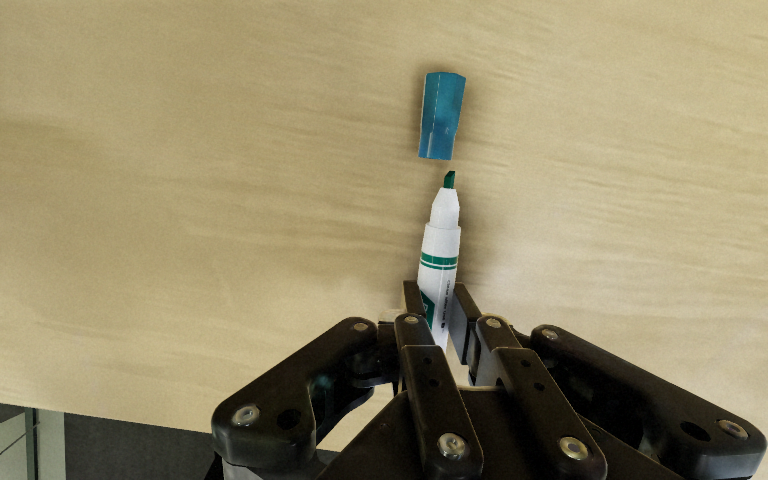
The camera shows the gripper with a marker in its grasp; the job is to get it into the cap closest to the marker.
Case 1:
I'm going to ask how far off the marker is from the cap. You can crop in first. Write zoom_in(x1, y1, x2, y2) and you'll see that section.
zoom_in(390, 120, 520, 250)
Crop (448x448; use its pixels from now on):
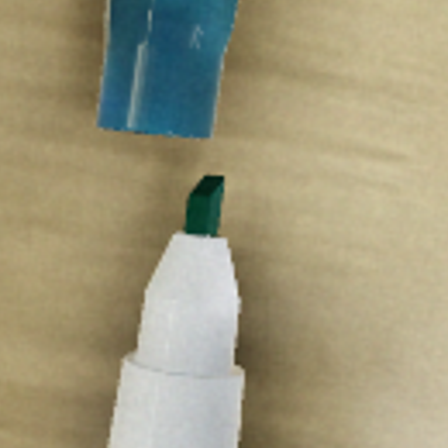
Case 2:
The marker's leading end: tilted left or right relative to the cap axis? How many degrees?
left, 1°
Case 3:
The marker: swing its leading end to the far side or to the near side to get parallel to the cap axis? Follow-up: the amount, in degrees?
far side, 1°
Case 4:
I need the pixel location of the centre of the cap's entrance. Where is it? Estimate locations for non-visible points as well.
(153, 134)
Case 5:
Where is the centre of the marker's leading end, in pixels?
(211, 174)
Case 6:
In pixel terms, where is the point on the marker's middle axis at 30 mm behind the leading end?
(181, 403)
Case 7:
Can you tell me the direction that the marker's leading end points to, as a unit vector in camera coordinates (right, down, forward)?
[0.09, -0.97, -0.25]
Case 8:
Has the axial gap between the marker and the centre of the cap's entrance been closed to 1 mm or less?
no
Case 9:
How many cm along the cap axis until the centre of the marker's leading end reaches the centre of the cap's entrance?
0.43 cm
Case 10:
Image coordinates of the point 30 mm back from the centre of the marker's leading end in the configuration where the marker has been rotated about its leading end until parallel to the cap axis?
(178, 404)
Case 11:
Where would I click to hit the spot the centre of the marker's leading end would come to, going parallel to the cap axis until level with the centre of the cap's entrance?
(216, 140)
